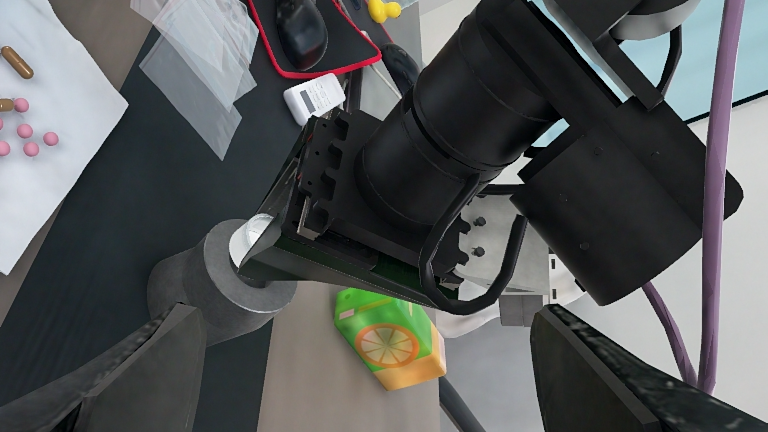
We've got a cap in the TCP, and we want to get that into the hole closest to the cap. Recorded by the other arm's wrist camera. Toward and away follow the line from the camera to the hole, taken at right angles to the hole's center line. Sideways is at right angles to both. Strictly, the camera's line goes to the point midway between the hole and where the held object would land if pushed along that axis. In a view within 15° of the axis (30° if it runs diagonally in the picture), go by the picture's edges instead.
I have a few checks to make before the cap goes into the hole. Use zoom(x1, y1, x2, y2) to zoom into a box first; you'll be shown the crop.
zoom(190, 210, 310, 330)
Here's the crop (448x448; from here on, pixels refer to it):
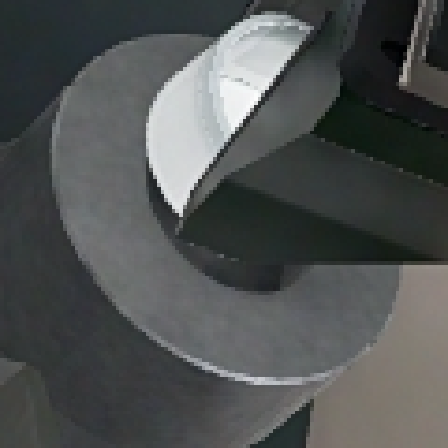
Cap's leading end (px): [228, 160]
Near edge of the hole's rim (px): [180, 256]
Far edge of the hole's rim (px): [288, 151]
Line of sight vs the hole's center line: 44 degrees
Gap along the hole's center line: 0.88 cm
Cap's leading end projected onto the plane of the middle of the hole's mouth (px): [200, 187]
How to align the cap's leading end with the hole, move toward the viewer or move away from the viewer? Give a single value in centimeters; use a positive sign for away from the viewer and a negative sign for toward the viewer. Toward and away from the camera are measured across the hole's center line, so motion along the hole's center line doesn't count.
0.32
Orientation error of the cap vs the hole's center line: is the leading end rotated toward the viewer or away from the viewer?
Away
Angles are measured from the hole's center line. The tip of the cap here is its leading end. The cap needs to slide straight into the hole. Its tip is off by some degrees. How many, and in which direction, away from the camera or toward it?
4 degrees, away from the camera.
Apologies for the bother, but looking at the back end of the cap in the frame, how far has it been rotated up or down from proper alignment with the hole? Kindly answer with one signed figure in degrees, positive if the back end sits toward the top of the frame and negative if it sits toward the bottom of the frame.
-5°
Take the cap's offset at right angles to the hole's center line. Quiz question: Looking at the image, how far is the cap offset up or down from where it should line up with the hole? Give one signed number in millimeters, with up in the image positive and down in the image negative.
+5.7 mm
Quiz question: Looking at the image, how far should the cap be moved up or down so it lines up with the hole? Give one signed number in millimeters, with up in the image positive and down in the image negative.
-5.7 mm
